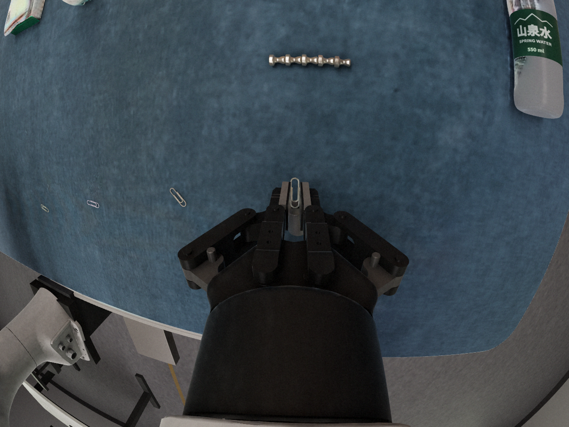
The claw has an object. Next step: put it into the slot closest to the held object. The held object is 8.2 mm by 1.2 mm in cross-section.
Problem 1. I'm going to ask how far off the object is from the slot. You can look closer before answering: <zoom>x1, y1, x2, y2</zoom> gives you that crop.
<zoom>230, 150, 330, 250</zoom>
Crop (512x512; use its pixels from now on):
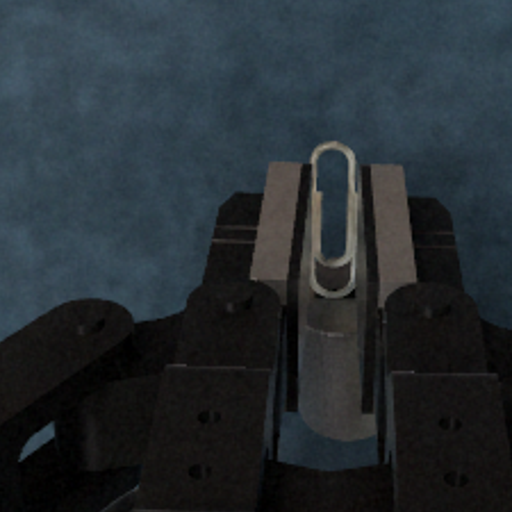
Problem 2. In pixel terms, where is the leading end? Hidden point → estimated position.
(332, 297)
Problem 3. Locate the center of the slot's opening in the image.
(342, 293)
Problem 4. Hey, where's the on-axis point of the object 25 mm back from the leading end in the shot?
(336, 162)
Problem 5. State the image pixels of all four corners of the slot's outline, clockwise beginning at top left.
(314, 288), (370, 288), (370, 299), (313, 298)
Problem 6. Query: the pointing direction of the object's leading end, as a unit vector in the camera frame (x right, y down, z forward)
[0.00, 0.83, 0.56]
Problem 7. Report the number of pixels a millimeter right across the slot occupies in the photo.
6.0
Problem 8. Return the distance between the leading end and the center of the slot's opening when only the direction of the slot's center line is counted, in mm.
0.8 mm
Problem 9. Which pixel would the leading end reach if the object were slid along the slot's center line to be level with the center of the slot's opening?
(332, 300)
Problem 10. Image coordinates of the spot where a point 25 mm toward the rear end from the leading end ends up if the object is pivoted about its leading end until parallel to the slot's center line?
(323, 180)
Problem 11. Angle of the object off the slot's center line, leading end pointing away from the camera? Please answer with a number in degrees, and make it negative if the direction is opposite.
-11
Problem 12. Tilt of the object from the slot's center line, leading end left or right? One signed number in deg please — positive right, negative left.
-5
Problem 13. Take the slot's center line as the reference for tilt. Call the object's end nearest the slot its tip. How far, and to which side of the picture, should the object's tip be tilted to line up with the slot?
5° to the right
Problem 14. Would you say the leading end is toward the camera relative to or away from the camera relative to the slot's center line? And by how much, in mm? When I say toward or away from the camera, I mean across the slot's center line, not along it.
Toward, 1.4 mm
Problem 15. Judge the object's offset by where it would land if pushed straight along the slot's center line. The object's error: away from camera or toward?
Toward the camera.
